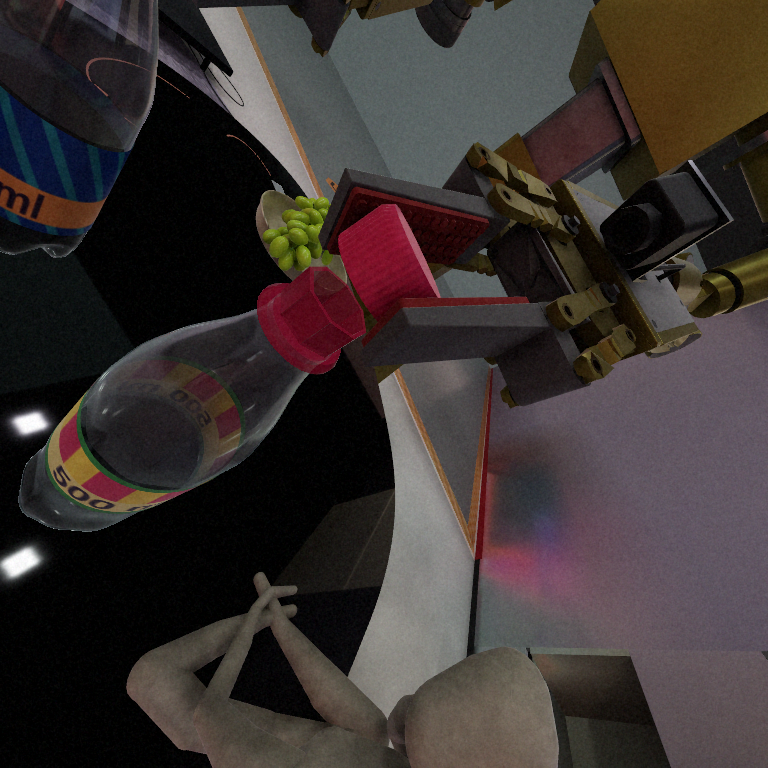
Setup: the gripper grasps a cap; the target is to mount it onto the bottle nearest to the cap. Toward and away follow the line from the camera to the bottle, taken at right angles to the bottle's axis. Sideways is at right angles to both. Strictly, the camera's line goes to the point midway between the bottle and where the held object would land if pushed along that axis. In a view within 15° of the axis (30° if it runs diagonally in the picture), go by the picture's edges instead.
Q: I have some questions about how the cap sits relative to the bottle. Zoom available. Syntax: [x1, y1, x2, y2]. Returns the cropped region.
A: [260, 190, 430, 360]
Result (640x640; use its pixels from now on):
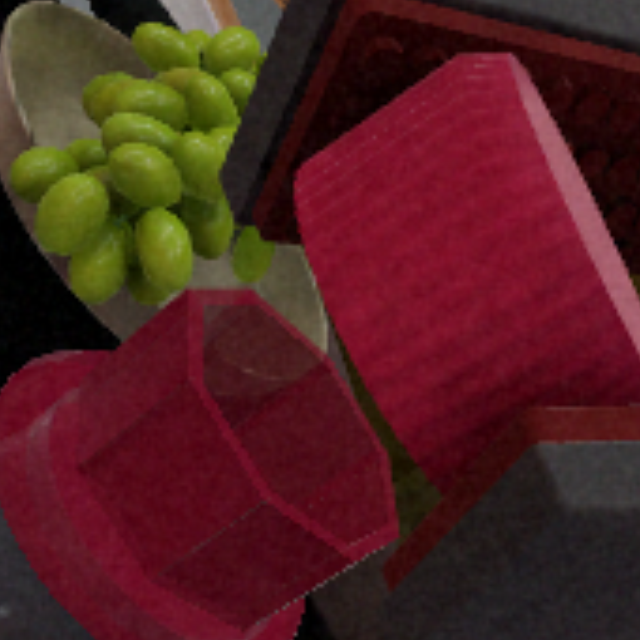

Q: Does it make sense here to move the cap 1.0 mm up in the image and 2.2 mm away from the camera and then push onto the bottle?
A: No. That move goes the wrong way. Swing the cap's back end 4 degrees up in the image and 5 degrees towards the camera, pivoting on its leading end. Move the cap 1.0 mm up in the image and 2.2 mm towards the camera. Then push it straight on.
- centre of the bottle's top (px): [301, 421]
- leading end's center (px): [415, 355]
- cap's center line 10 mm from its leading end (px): [528, 287]
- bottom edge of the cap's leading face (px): [509, 526]
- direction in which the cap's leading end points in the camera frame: [-0.86, 0.38, 0.35]
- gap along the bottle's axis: 10.2 mm
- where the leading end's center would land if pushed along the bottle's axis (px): [318, 425]
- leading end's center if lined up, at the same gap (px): [400, 349]
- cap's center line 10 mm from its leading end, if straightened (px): [522, 279]
